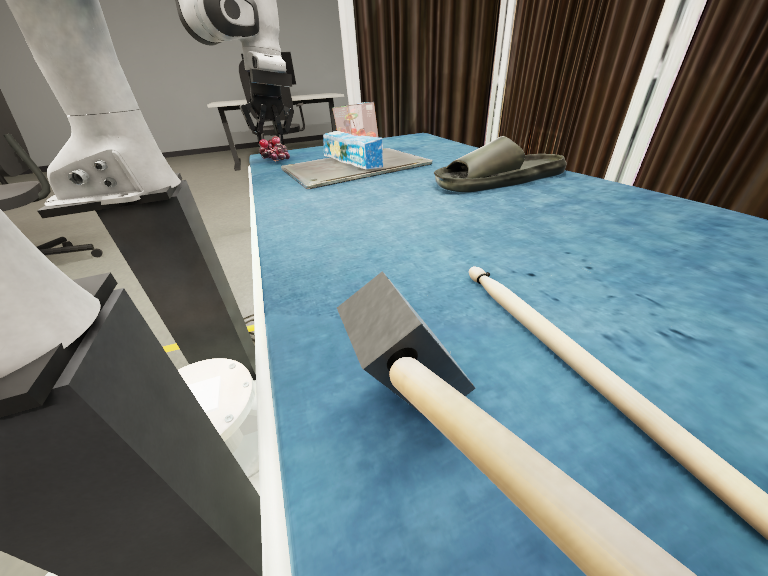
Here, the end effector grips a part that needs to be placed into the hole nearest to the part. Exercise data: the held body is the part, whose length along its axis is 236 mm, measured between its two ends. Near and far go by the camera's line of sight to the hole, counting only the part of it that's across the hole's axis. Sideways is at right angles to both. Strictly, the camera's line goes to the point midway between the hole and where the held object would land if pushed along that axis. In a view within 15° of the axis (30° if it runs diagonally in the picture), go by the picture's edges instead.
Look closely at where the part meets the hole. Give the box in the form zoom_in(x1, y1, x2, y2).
zoom_in(330, 310, 500, 480)
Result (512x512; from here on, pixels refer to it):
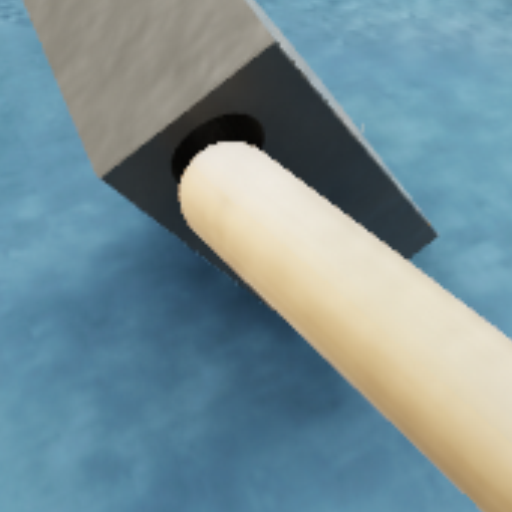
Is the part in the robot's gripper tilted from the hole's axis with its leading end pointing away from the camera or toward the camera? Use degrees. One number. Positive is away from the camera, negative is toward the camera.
8
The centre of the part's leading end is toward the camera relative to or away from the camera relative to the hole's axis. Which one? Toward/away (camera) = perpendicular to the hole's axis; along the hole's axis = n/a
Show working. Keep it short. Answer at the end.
Leading end at [209, 175], hole at [218, 152]
Gap along the axis ≈ 5.9 mm
Pushed straight in, it lands at [194, 147]
Its miss has a component of 16.1 px toward the camera
Scale that way ≈ 4.16 px/mm
Offset = 16.1 / 4.16 = 3.9 mm
Final answer: Toward
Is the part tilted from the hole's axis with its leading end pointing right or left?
Left
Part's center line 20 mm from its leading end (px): [294, 252]
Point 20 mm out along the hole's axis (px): [276, 253]
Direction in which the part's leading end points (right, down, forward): [-0.50, -0.28, 0.82]
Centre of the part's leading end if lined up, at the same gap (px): [234, 180]
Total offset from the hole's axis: 4.8 mm
